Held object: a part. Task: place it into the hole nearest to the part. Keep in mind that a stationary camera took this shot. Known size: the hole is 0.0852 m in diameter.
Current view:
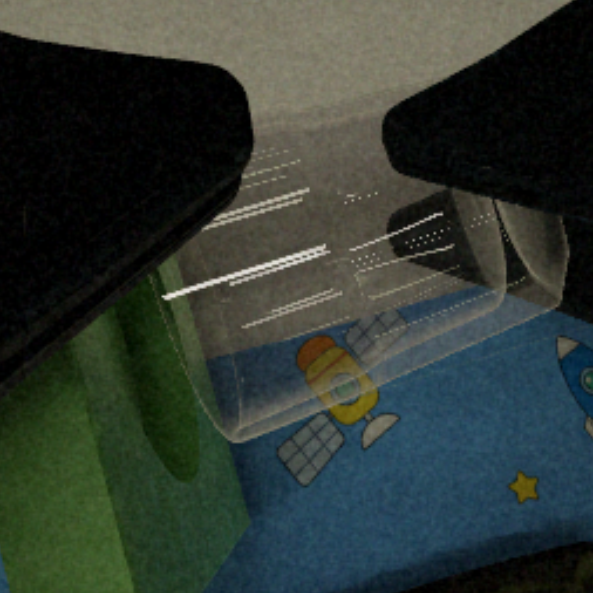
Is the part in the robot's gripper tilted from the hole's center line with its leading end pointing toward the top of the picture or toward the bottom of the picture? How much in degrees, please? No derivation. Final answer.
1° down
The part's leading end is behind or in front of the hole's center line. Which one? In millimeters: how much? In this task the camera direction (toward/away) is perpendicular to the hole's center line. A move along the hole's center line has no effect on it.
Hard to tell from this view: probably between 5.0 mm in front and 8.0 mm behind. I'd look again from closer, or from another side.
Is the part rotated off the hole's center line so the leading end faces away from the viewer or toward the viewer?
away
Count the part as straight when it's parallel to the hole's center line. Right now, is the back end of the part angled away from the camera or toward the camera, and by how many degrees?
Toward the camera, 2 degrees
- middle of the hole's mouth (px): (147, 326)
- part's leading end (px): (189, 293)
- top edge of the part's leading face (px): (139, 142)
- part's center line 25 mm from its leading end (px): (278, 264)
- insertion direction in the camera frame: [-0.96, 0.29, 0.04]
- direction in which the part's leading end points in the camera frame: [-0.95, 0.30, 0.07]
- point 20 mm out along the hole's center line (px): (219, 305)
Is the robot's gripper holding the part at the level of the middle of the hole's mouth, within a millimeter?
no
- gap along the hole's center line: 13.3 mm
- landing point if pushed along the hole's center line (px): (142, 307)
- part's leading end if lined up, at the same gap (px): (195, 312)
